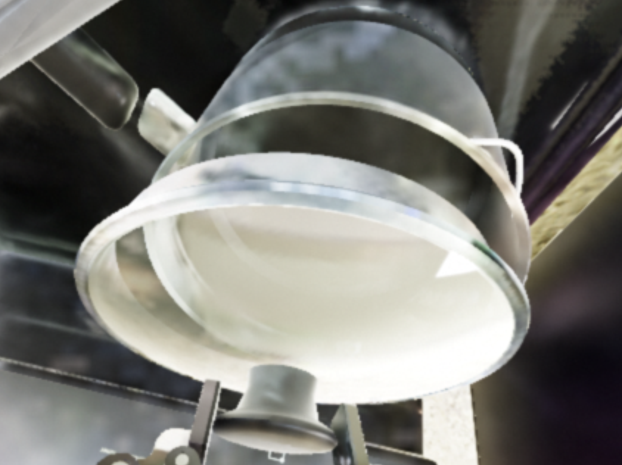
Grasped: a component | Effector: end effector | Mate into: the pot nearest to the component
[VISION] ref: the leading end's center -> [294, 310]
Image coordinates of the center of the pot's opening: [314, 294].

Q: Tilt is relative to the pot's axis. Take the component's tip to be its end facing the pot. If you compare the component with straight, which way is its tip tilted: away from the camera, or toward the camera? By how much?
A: Toward the camera, 5 degrees
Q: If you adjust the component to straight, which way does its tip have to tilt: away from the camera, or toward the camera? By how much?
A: Away from the camera, 5 degrees
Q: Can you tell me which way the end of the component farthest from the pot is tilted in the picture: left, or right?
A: Right
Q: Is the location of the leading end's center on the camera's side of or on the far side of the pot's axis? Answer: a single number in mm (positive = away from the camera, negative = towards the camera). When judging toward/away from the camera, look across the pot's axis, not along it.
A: 0.7
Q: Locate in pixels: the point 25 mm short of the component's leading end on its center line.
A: [289, 350]
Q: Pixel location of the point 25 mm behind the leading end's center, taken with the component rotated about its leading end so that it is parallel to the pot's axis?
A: [286, 348]
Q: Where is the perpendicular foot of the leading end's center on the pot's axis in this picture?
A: [310, 313]
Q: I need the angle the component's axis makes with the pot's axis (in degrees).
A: 7
